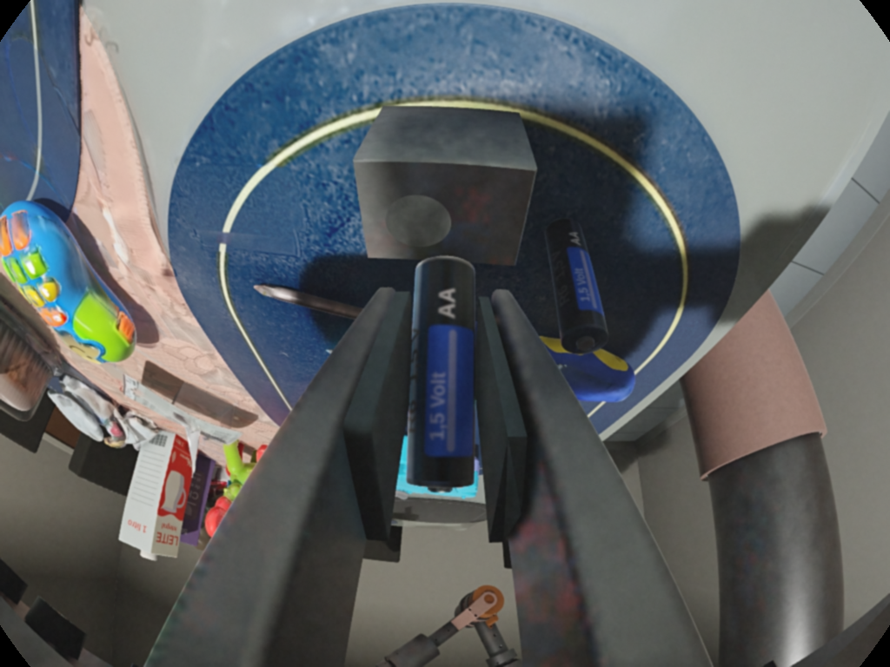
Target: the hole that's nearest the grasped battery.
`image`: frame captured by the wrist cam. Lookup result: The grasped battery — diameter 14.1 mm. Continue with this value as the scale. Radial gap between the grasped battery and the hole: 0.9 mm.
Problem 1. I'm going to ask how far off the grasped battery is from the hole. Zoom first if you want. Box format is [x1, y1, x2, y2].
[270, 70, 700, 500]
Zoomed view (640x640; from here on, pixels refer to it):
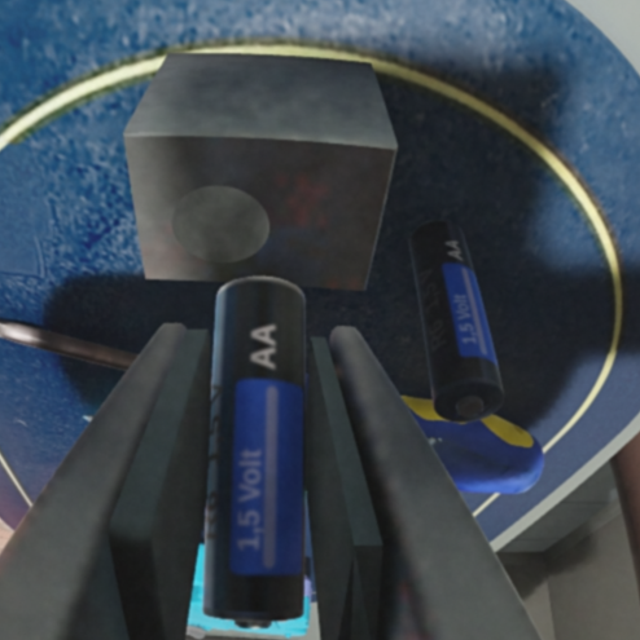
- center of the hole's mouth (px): [220, 226]
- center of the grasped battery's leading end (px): [260, 295]
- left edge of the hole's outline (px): [171, 221]
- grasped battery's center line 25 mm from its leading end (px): [257, 449]
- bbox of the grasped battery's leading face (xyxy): [216, 273, 304, 314]
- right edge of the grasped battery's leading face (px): [304, 298]
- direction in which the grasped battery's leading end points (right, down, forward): [0.02, -0.95, 0.30]
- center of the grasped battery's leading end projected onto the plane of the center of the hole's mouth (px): [263, 261]
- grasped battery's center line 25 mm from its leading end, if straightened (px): [250, 429]

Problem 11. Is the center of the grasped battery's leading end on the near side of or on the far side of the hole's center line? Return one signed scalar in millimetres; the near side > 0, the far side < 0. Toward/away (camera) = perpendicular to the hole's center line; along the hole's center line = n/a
-6.6

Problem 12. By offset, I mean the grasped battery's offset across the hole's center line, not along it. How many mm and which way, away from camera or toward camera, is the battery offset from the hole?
6.6 mm away from the camera.

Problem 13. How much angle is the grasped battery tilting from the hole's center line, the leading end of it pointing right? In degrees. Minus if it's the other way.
-3.6

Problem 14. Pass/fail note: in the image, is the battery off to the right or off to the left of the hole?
Off to the right

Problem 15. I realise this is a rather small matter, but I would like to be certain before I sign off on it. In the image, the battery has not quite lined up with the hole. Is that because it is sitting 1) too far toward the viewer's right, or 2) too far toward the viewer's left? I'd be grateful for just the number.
1

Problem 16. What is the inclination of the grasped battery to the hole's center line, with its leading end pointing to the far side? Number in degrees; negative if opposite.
-17.3

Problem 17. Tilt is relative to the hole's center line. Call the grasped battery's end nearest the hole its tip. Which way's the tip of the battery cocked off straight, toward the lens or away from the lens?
Toward
